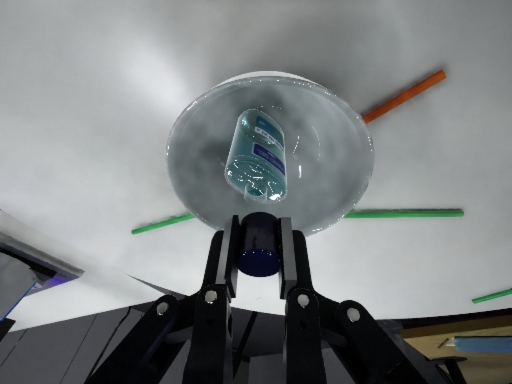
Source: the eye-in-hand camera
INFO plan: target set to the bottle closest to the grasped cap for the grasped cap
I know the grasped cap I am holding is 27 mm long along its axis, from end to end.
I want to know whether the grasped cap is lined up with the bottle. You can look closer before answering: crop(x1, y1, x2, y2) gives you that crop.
crop(190, 160, 350, 320)
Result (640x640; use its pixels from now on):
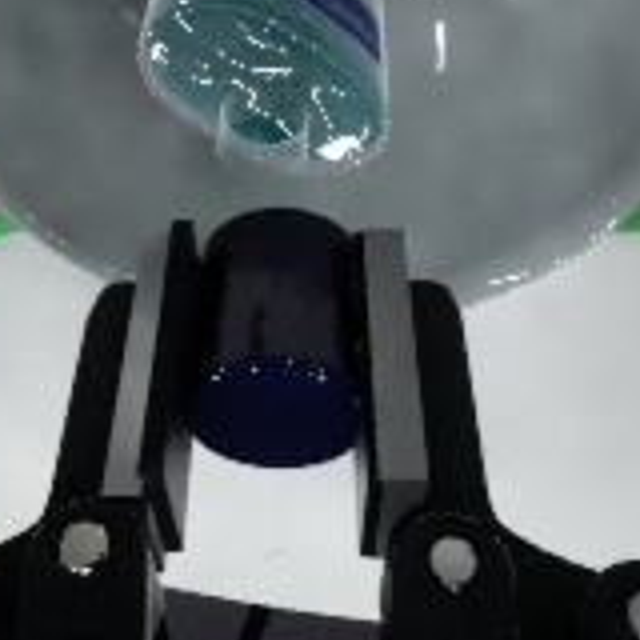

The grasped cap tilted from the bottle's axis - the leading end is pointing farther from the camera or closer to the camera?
Farther

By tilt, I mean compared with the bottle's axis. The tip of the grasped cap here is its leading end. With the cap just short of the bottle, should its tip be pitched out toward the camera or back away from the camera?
Out toward the camera

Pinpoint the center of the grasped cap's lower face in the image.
(281, 263)

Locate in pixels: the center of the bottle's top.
(264, 114)

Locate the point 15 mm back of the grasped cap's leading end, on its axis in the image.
(278, 346)

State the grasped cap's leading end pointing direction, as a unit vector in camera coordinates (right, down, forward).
[0.04, -0.64, 0.77]

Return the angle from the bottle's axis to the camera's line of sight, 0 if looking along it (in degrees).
43

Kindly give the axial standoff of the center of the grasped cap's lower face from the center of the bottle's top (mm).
32.2

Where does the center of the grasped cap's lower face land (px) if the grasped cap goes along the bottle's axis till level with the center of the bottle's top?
(290, 117)

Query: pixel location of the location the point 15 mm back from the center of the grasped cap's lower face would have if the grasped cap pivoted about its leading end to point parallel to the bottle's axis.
(276, 350)

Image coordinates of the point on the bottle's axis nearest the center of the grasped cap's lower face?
(251, 259)
